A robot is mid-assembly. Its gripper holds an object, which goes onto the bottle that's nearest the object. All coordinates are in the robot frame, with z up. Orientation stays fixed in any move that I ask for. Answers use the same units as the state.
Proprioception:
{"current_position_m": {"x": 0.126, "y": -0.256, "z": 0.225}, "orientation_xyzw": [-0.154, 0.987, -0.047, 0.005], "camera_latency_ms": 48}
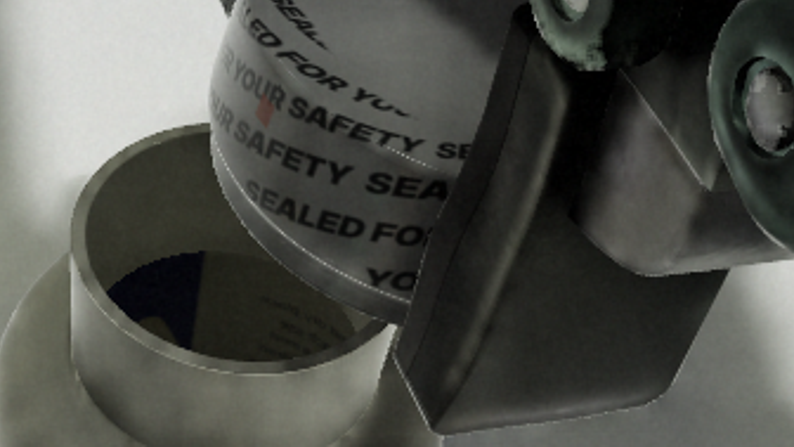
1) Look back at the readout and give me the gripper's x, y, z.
{"x": 0.126, "y": -0.256, "z": 0.225}
